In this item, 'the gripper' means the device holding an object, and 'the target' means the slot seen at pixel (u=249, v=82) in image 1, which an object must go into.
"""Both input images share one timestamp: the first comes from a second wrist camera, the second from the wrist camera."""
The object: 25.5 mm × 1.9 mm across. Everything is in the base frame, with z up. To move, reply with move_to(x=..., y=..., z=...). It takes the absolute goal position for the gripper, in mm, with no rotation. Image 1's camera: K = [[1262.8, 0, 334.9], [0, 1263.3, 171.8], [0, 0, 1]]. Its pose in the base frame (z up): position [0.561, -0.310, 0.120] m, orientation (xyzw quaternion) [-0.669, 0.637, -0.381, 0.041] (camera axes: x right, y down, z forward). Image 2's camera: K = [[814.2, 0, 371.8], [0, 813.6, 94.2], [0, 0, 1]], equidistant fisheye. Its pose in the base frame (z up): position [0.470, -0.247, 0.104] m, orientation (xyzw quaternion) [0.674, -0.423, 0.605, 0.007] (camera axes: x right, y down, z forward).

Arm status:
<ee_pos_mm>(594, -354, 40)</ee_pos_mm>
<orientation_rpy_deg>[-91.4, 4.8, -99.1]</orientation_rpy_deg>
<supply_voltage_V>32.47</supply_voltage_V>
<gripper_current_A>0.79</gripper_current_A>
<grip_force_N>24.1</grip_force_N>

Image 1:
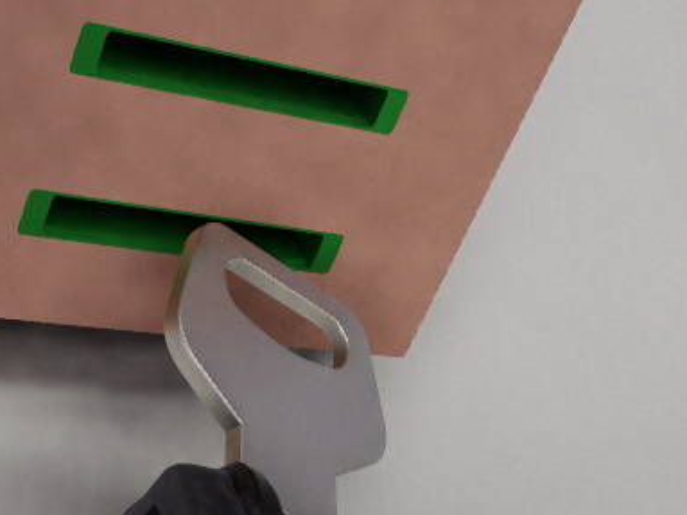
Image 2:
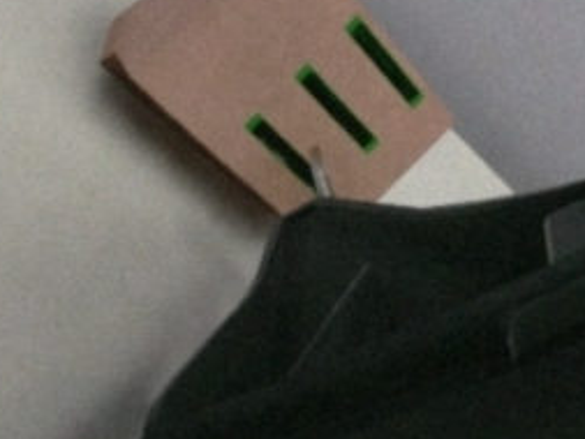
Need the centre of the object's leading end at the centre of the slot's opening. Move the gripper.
move_to(x=607, y=-347, z=50)
